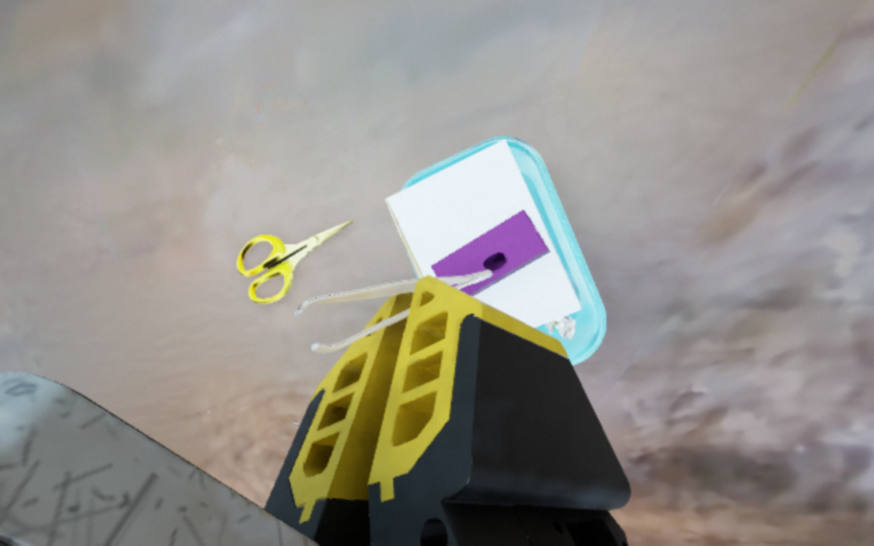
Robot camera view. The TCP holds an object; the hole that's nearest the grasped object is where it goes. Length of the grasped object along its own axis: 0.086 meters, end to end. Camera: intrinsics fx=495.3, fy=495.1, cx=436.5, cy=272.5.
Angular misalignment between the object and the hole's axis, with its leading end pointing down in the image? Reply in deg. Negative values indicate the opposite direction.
-7
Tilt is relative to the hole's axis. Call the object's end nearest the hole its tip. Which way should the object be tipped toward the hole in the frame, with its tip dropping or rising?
dropping
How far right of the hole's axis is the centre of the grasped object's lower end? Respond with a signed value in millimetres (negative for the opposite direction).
1.5
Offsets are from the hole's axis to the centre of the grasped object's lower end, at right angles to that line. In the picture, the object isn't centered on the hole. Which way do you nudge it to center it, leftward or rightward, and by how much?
Leftward, 1.5 mm
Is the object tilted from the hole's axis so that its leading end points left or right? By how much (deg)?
right, 18°
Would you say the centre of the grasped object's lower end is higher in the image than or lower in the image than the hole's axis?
lower
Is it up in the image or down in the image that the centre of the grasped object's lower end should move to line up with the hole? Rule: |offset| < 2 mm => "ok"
up
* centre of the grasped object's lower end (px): (488, 274)
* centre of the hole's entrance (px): (494, 262)
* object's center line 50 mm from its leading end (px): (405, 299)
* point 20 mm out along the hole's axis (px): (487, 261)
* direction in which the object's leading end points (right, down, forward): [0.54, -0.14, 0.83]
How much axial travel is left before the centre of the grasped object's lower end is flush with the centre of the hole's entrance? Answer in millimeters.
Hard to tell when looking along the axis: probably 13 to 34 mm. A look from the side would help.
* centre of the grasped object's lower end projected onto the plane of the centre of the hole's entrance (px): (498, 273)
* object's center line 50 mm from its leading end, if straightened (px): (458, 277)
